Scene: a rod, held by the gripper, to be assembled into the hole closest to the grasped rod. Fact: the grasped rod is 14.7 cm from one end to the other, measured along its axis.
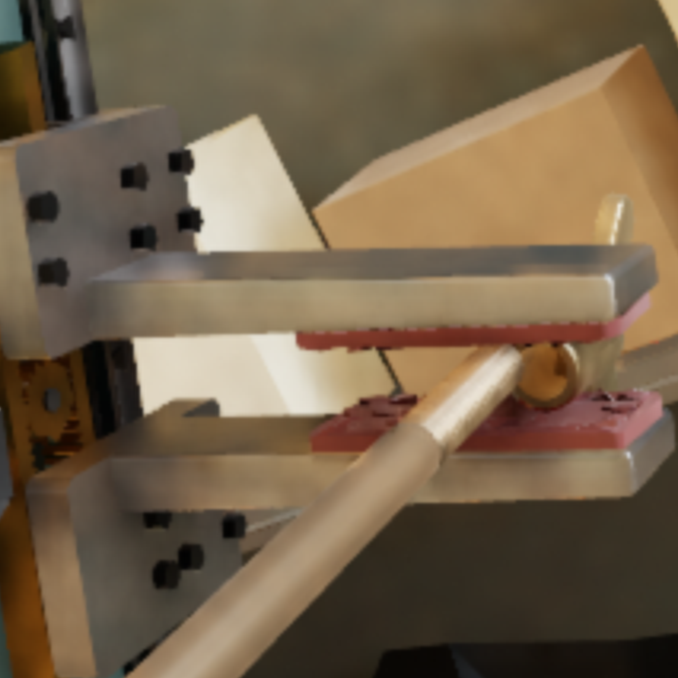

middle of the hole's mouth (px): x=541, y=372
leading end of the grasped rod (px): x=500, y=363
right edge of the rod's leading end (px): x=526, y=365
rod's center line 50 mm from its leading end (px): x=310, y=551
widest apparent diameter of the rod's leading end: 54 px
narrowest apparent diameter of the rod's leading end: 47 px
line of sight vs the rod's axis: 29.7°
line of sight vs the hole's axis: 24.5°
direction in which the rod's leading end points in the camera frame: [0.34, -0.28, 0.90]
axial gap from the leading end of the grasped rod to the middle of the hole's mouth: 1.2 mm
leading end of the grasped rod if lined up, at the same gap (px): x=537, y=375
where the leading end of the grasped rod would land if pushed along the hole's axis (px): x=504, y=360
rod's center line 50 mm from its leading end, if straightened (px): x=316, y=505
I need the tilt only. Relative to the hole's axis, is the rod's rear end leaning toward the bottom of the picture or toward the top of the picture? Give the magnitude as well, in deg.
down, 5.4°
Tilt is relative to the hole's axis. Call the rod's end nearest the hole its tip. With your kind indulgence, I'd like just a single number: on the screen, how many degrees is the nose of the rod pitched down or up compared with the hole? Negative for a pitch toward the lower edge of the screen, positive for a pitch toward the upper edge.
+5.4°
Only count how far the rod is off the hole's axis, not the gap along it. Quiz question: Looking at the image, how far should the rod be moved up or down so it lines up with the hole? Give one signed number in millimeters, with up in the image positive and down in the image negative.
-1.0 mm
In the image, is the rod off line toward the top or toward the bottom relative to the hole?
Toward the top
